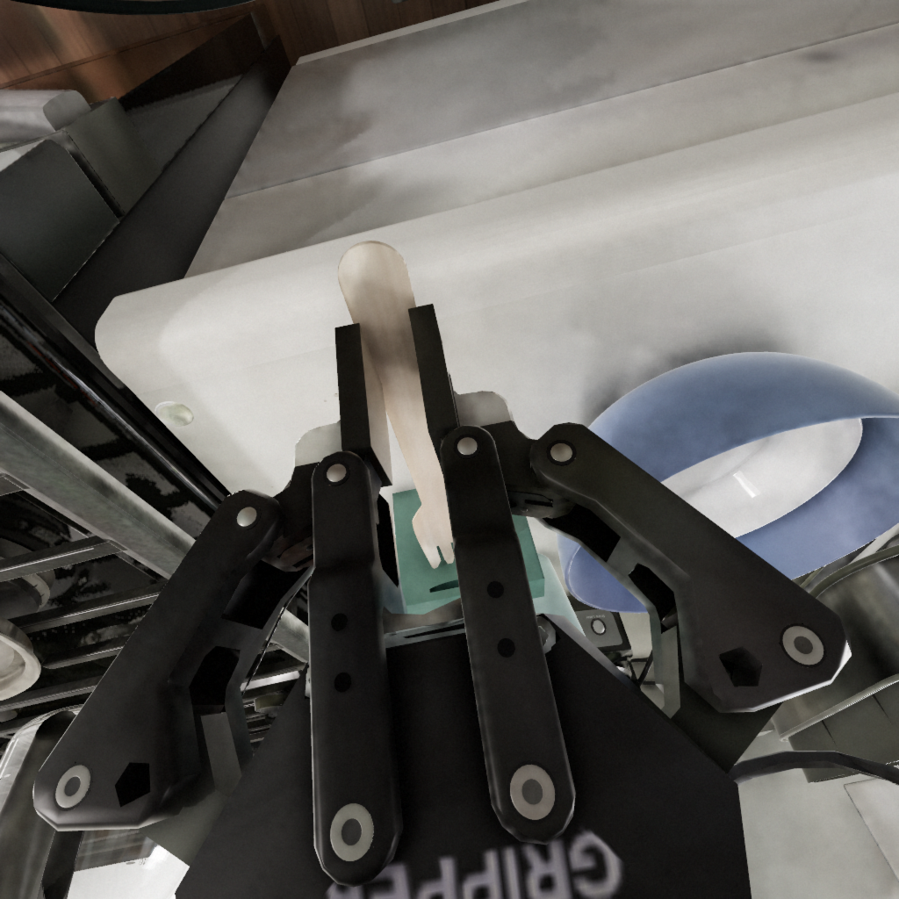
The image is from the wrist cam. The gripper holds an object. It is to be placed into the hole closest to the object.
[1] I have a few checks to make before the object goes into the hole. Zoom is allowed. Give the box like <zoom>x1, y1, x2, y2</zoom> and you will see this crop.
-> <zoom>350, 430, 570, 650</zoom>
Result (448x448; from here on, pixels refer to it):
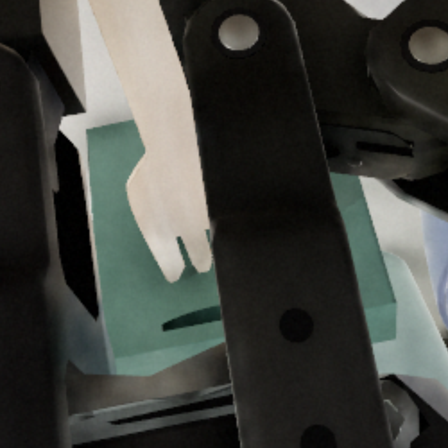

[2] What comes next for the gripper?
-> Shift the object 3.2 mm to the left and 9.9 mm nearer to the camera. Then guide it straight in.

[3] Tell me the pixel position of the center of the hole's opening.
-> x=218, y=312

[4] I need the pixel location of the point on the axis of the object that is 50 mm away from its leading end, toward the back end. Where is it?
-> x=186, y=157

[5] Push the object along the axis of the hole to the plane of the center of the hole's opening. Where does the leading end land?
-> x=219, y=272
